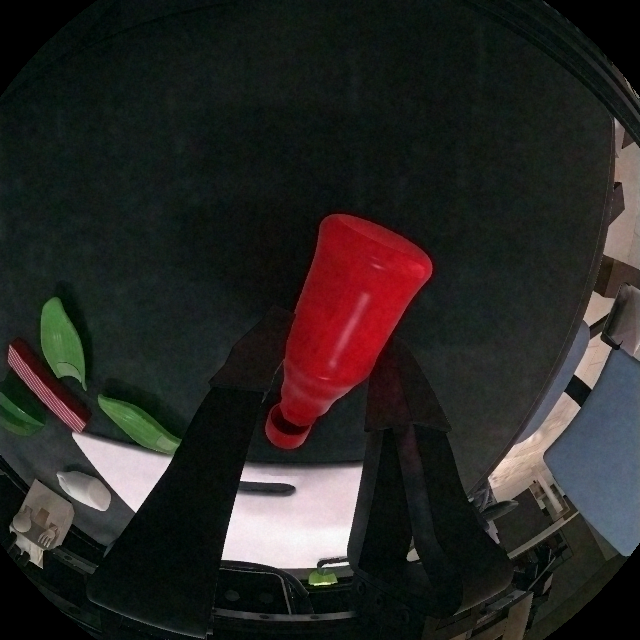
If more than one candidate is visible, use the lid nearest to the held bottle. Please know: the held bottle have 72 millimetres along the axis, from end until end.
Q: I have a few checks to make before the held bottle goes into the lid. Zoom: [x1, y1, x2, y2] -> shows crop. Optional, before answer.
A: [160, 290, 400, 530]
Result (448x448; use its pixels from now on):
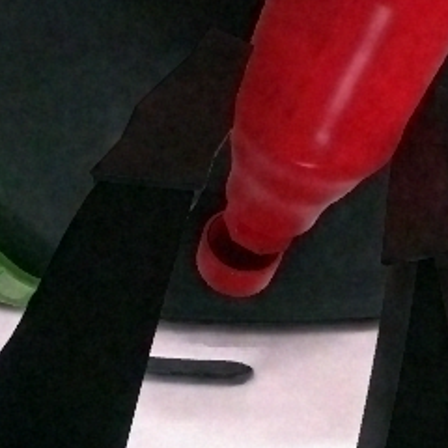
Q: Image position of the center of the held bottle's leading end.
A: [259, 223]
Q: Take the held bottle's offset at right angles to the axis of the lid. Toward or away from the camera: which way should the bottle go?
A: Away from the camera
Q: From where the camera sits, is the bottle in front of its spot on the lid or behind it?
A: in front
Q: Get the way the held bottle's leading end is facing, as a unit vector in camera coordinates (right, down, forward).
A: [-0.33, 0.79, 0.52]
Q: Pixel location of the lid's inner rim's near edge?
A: [232, 266]
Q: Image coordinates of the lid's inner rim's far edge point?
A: [254, 215]
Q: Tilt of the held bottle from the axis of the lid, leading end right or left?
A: left
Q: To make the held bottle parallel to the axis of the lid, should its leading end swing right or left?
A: right
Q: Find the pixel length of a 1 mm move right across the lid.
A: 4.1
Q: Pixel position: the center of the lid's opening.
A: [243, 239]
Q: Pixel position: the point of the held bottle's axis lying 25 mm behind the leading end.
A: [299, 143]
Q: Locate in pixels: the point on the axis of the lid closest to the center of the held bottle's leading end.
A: [261, 195]
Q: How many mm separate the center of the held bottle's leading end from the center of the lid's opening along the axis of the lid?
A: 17.8 mm
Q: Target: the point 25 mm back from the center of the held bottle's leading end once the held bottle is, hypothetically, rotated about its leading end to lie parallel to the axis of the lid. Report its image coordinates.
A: [293, 140]
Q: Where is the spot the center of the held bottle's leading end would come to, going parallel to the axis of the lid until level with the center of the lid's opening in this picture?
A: [242, 266]
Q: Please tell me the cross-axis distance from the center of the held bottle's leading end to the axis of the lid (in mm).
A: 8.0
